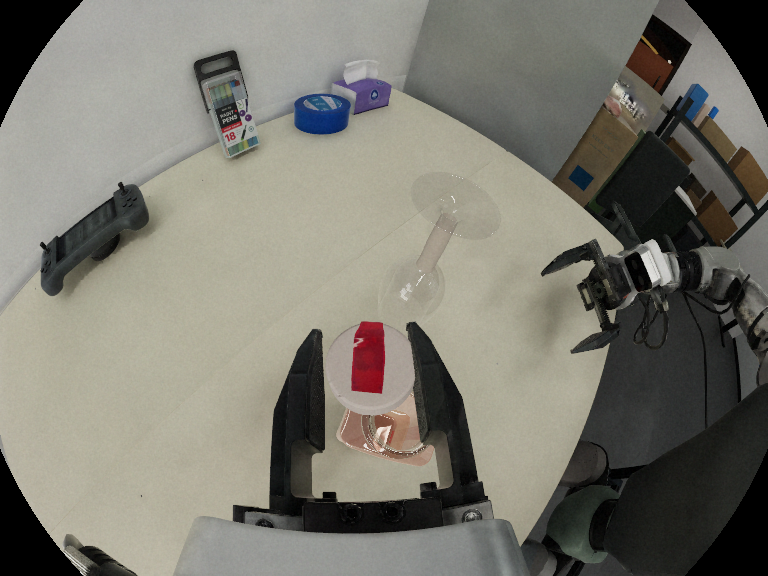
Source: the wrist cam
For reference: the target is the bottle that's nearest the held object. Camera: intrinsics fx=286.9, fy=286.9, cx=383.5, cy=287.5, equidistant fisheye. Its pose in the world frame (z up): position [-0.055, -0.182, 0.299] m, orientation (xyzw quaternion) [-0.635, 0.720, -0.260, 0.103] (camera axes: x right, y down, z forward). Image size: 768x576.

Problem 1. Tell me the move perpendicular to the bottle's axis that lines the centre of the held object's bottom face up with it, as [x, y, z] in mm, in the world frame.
[-23.6, -15.0, 0.0]
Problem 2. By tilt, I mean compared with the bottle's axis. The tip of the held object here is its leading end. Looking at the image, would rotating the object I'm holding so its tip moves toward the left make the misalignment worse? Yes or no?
No
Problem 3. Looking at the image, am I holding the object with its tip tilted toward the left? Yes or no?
No
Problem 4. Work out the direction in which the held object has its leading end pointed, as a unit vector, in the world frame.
[-0.02, -0.17, -0.99]
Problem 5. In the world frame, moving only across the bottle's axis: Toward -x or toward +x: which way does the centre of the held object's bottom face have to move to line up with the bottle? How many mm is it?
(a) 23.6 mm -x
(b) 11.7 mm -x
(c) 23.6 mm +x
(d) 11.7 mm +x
a
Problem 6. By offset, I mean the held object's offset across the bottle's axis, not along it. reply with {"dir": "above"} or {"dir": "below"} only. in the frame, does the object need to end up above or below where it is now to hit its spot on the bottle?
{"dir": "below"}
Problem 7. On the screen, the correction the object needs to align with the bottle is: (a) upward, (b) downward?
(b) downward
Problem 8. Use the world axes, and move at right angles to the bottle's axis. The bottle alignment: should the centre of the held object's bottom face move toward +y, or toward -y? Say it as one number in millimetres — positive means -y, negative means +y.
15.0
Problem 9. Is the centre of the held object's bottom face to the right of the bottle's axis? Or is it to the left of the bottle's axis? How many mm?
left, 18.9 mm
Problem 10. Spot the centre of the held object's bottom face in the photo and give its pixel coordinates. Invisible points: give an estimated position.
(372, 371)
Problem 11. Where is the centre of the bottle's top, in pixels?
(407, 419)
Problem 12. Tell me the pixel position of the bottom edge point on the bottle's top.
(408, 454)
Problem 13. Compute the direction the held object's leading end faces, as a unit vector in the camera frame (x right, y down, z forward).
[-0.01, 0.51, 0.86]
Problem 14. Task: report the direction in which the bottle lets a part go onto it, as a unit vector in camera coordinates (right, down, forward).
[-0.18, 0.51, 0.84]
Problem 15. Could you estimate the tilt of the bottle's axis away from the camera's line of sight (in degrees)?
16 deg
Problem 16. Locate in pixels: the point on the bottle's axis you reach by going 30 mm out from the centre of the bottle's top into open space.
(427, 412)
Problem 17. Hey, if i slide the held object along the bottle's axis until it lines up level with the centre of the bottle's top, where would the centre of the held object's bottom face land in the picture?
(368, 376)
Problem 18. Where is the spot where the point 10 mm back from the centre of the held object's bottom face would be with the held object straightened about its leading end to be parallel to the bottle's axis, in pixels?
(375, 366)
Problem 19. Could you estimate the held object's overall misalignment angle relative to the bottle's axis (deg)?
10 deg
